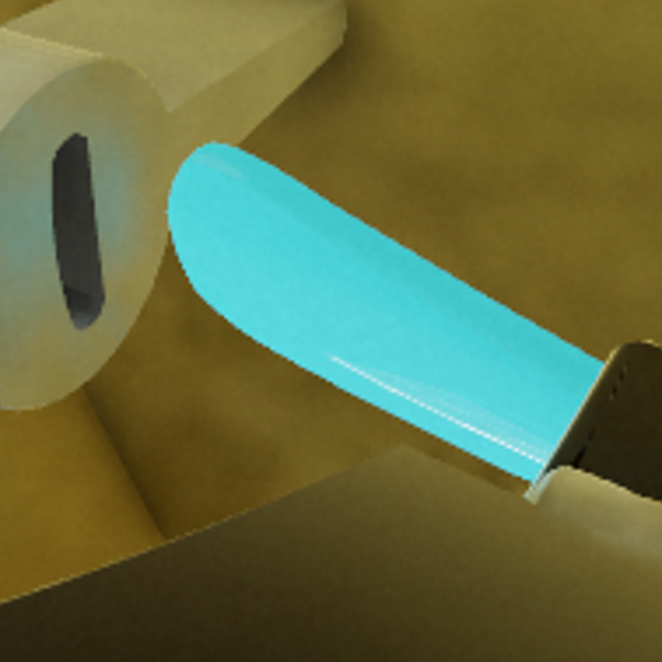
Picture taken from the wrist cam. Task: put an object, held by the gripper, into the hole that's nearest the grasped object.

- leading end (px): (179, 207)
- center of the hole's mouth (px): (76, 240)
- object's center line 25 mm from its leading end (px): (317, 290)
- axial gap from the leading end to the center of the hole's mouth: 5.7 mm
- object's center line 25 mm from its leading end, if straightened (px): (349, 261)
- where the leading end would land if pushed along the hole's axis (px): (144, 196)

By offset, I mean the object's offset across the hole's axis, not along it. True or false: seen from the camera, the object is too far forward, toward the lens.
False

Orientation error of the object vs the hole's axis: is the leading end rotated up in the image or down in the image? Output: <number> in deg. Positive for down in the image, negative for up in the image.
-11

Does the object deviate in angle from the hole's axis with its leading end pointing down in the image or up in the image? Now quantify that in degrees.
up, 11 deg

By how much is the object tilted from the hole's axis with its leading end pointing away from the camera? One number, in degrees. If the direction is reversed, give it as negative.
12

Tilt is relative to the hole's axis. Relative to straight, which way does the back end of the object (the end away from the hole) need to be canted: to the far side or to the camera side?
Far side
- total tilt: 16 deg
